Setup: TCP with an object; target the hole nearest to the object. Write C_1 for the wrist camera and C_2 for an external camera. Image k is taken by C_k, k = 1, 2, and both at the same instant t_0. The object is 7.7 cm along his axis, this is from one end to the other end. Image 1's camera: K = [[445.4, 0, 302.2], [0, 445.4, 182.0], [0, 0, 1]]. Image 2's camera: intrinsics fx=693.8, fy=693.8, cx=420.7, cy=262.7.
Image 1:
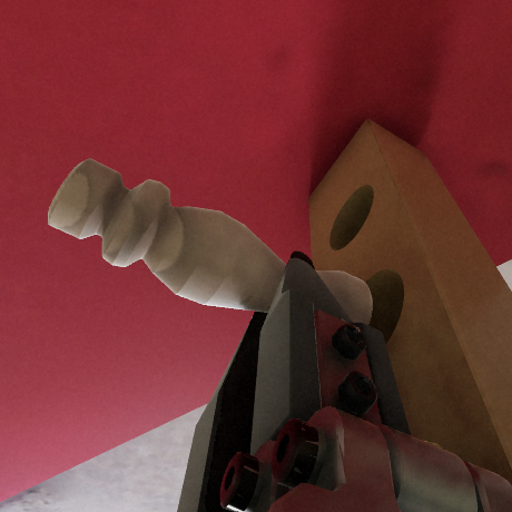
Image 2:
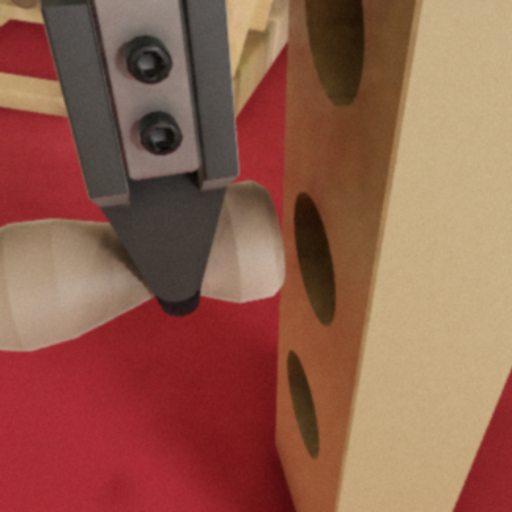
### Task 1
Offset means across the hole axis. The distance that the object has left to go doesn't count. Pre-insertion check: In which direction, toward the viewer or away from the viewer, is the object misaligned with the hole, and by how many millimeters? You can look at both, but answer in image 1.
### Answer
Toward the viewer, 6.5 mm
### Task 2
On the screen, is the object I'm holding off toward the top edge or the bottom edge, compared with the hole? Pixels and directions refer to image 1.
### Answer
bottom
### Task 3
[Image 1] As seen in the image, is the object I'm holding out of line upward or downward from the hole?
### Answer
downward
